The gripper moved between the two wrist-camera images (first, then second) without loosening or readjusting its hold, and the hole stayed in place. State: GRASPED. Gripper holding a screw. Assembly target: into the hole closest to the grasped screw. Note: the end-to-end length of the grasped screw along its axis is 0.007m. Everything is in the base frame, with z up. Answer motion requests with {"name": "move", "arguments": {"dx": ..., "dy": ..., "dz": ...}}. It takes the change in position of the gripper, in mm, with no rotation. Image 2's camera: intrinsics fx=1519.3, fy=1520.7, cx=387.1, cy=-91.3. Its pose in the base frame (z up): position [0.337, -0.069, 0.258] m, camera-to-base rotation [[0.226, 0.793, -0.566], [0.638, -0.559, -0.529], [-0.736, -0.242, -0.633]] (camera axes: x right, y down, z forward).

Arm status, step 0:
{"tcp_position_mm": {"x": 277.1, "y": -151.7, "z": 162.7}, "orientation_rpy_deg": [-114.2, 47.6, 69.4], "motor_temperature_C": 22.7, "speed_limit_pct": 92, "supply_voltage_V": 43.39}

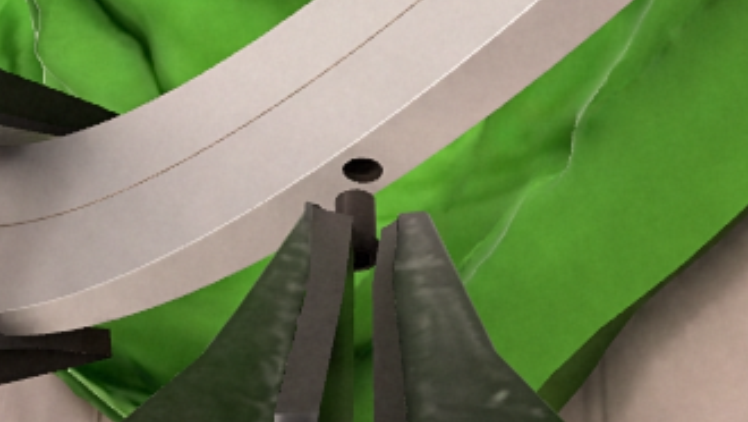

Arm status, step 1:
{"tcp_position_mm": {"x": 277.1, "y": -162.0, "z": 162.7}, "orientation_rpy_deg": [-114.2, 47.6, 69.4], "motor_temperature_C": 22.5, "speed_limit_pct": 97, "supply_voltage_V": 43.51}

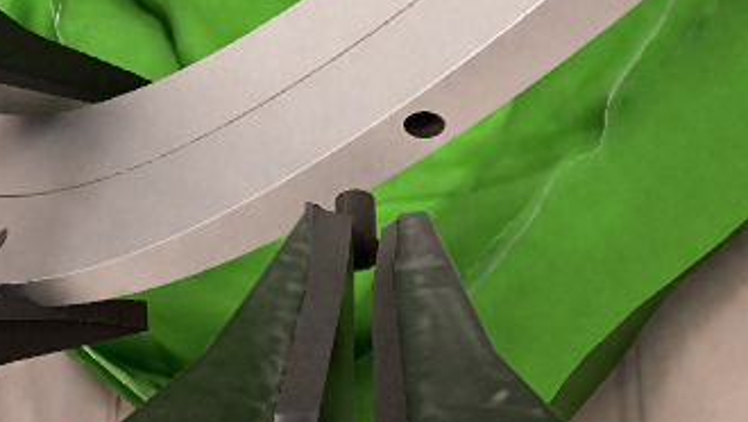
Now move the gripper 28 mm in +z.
{"name": "move", "arguments": {"dx": 0.0, "dy": 0.0, "dz": 28.0}}
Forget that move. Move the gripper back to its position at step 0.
{"name": "move", "arguments": {"dx": 0.0, "dy": 10.3, "dz": 0.0}}
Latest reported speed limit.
97%
